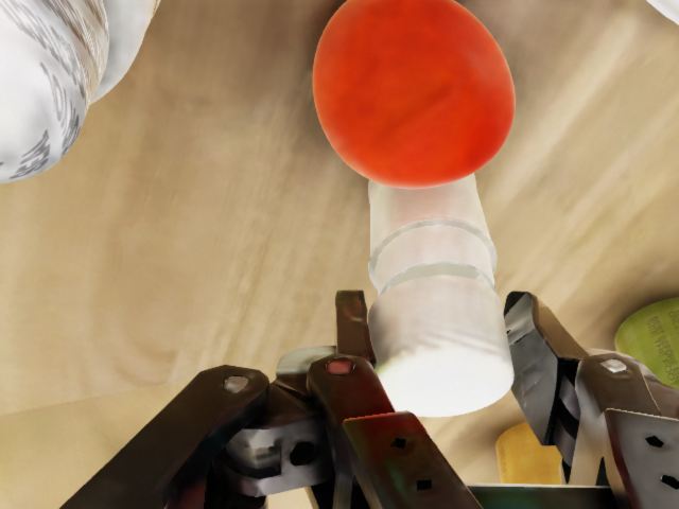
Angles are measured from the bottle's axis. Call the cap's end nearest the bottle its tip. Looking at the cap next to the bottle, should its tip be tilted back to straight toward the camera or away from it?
Its tip should be tilted back away from the camera.
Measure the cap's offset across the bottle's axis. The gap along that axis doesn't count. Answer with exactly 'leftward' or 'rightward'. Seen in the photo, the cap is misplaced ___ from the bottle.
leftward
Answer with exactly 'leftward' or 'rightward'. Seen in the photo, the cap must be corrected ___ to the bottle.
rightward
